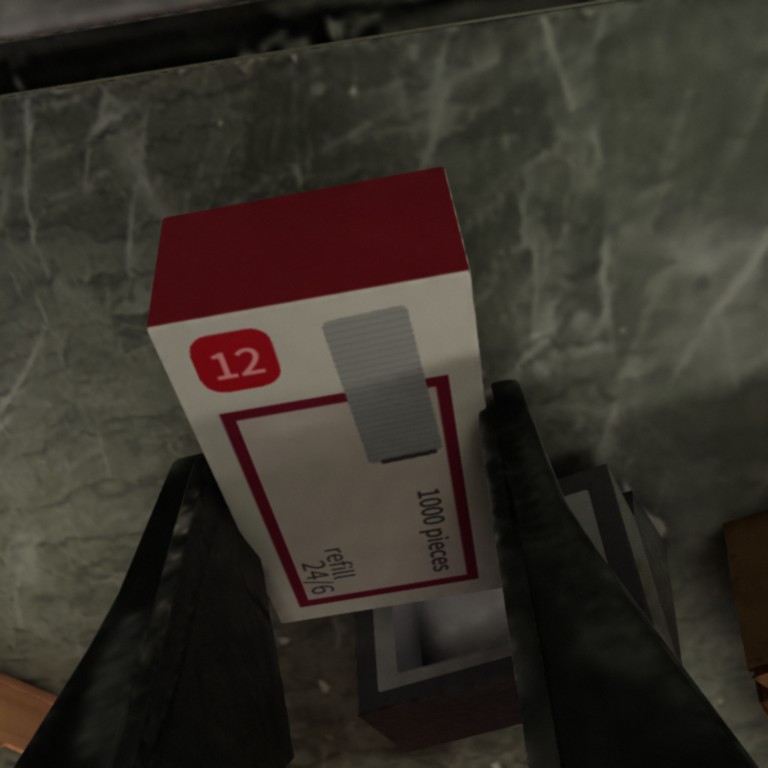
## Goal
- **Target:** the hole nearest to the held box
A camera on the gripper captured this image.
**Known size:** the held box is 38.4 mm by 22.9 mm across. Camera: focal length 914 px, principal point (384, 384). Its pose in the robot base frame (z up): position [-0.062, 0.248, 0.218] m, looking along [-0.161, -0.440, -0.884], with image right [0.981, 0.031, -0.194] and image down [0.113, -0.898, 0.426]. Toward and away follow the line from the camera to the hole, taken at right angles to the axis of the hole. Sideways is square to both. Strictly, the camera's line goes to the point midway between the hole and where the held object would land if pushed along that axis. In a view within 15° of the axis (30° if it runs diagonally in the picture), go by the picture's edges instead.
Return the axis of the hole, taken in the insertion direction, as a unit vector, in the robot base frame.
[0.39, -0.81, -0.44]
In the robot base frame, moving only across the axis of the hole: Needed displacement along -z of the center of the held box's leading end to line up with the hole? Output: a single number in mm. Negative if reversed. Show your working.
Move right ≈ 8.7 mm, along [0.64, 0.58, -0.51]
Move farther from the camera ≈ -3.0 mm, along [-0.66, 0.08, -0.74]
z: 8.7 × -0.51 + -3.0 × -0.74 = -2.2 mm
=> 2.2
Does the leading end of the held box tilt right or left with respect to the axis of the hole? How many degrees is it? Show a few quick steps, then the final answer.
Leading end at (387, 550)
50 mm back along its center line: (331, 345)
If it were straight, that would be at (230, 383)
The difference has a component of 101.2 px right
At about 7.23 px/mm, that's 101.2 / 7.23 = 14.0 mm
Its rear end leans asin(14.0 / 50) = 16° that way, so its leading end points left
=> Left, 16°
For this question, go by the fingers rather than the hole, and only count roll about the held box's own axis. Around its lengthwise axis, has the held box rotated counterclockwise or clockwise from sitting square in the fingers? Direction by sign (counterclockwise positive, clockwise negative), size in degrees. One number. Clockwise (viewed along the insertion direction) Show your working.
Across its leading end, its midline runs from (280, 567) to (494, 532)
Square in the fingers, that would run from (280, 560) to (496, 540)
So it's rolled about 5° counterclockwise
=> 5
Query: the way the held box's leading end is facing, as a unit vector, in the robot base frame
[0.12, -0.93, -0.36]
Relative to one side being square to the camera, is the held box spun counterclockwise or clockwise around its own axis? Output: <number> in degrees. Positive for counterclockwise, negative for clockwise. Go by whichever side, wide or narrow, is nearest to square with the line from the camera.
-7
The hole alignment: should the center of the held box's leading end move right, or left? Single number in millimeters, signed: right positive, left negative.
8.7
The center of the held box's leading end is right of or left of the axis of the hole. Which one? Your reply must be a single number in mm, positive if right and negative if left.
-8.7
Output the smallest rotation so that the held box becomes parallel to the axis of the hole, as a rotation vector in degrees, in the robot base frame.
[7, -5, 15]
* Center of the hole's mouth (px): (484, 589)
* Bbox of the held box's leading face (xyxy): [280, 481, 506, 624]
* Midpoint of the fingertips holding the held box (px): (376, 476)
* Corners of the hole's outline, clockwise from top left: (388, 564), (569, 506), (596, 617), (397, 673)
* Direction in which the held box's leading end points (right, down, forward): [0.15, 0.69, 0.70]
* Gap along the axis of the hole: 25.0 mm
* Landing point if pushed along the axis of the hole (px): (443, 609)
